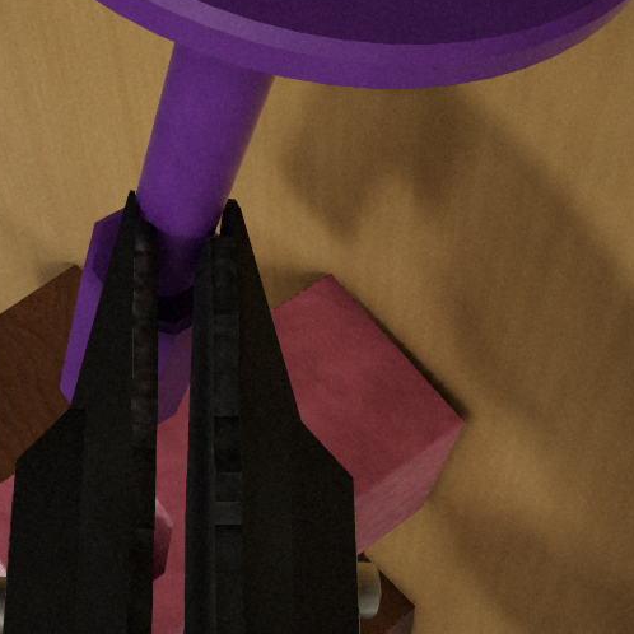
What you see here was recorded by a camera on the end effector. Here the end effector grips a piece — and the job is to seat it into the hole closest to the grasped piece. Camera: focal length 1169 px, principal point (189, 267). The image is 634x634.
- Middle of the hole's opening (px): (106, 536)
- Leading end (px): (121, 381)
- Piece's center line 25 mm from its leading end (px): (143, 312)
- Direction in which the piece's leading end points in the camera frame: [-0.17, 0.46, 0.87]
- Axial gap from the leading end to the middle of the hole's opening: 31.2 mm
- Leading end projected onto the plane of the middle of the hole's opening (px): (130, 458)
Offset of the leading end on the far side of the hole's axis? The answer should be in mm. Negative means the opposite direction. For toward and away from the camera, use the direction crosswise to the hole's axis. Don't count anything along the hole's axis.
13.3
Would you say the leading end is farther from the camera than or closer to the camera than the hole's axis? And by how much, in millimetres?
13.3 mm farther
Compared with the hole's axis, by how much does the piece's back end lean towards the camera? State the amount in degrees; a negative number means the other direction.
5
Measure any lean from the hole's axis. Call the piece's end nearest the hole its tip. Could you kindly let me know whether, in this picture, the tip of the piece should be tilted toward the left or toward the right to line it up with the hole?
The tip should be tilted toward the right.
